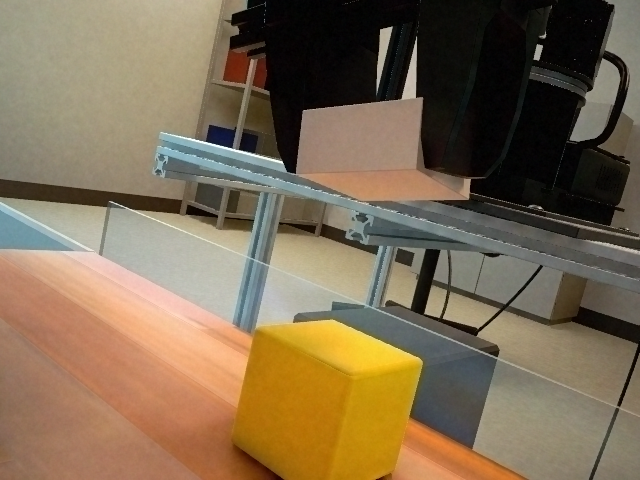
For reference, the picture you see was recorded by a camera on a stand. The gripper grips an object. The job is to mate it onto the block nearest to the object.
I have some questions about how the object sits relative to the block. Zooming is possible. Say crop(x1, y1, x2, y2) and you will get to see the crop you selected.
crop(160, 60, 540, 440)
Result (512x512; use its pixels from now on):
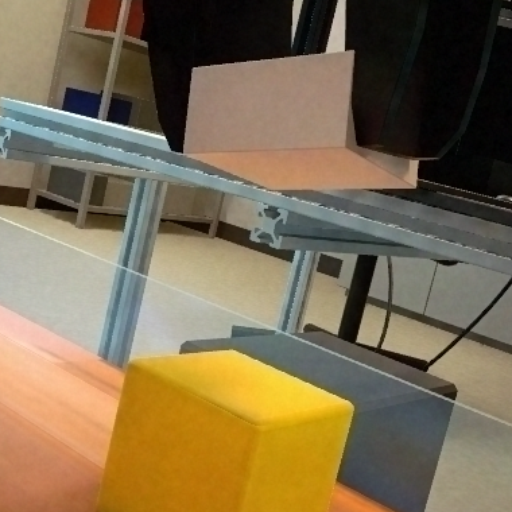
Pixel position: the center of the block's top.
[243, 380]
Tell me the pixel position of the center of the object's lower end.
[302, 171]
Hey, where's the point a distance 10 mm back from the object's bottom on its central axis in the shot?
[308, 113]
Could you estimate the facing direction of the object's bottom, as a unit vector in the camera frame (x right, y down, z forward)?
[-0.11, 0.99, -0.11]
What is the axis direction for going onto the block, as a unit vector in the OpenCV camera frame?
[-0.22, 0.97, 0.13]
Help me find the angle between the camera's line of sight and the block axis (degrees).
73.9°
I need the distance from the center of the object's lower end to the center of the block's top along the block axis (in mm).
37.3 mm
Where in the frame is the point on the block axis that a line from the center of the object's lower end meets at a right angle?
[294, 169]
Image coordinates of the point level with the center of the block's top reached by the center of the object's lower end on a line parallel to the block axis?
[251, 384]
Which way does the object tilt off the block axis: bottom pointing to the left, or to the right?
right
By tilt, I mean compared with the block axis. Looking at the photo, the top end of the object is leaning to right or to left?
left
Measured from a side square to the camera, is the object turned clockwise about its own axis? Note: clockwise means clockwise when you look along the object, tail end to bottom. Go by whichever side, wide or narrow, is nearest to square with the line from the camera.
yes
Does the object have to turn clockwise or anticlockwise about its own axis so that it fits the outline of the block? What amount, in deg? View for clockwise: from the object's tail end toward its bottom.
clockwise, 5.0°
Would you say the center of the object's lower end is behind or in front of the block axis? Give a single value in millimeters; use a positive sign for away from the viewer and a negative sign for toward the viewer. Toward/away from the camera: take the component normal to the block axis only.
-1.1
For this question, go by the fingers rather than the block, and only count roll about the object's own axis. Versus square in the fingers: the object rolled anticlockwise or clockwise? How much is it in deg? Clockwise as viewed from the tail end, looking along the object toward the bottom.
anticlockwise, 5.7°
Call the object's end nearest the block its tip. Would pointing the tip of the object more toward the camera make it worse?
Yes
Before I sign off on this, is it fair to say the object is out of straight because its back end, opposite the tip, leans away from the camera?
Yes
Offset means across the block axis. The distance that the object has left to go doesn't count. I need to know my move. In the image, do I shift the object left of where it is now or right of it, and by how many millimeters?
Left of it, 1.4 mm
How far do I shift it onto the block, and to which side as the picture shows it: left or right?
1.4 mm to the left
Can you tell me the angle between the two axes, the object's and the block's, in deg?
15.3°
